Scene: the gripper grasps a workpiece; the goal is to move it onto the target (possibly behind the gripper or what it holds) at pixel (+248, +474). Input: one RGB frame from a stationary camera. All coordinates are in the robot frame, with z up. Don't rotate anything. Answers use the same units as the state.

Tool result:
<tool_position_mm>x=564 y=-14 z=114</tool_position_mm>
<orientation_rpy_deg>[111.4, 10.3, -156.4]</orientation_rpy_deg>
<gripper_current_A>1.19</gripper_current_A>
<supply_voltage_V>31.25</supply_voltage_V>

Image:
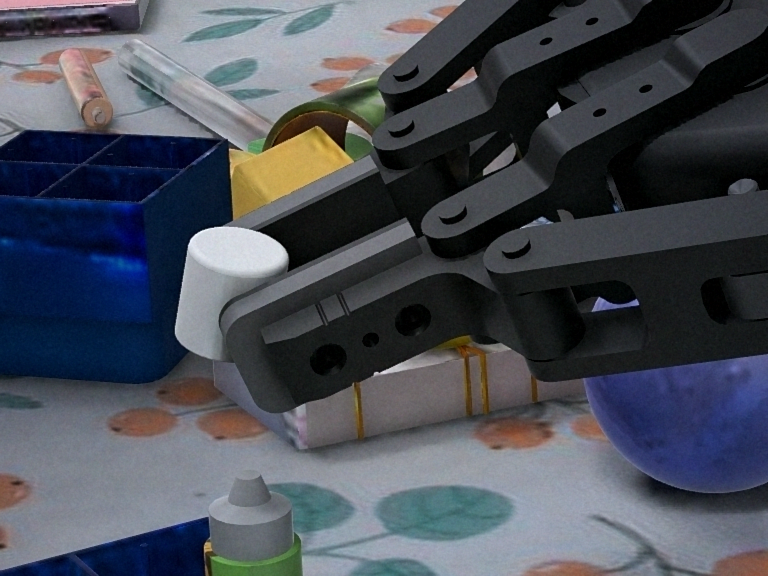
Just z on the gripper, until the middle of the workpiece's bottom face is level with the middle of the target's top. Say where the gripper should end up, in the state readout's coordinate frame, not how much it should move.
x=564 y=-14 z=88
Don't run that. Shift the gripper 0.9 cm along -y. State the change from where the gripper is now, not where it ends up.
x=0 y=-9 z=0
